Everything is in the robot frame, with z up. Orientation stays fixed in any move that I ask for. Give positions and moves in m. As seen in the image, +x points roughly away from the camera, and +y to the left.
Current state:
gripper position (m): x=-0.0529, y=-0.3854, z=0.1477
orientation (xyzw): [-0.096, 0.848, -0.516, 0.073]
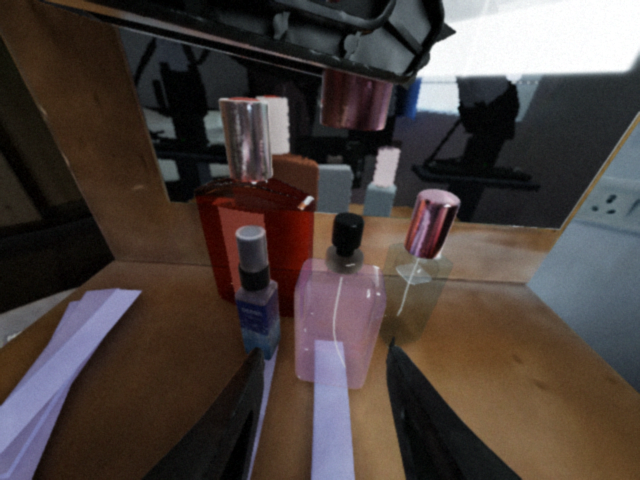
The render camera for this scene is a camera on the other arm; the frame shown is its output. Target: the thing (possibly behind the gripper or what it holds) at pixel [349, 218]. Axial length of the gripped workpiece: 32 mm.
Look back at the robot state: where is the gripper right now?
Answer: x=-0.0529, y=-0.3854, z=0.1477
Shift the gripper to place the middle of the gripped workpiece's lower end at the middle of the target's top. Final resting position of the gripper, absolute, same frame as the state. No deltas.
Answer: x=-0.0522, y=-0.3883, z=0.1168
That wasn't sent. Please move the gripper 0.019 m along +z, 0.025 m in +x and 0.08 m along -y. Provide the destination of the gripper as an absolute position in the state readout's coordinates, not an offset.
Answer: x=-0.0279, y=-0.4654, z=0.1667
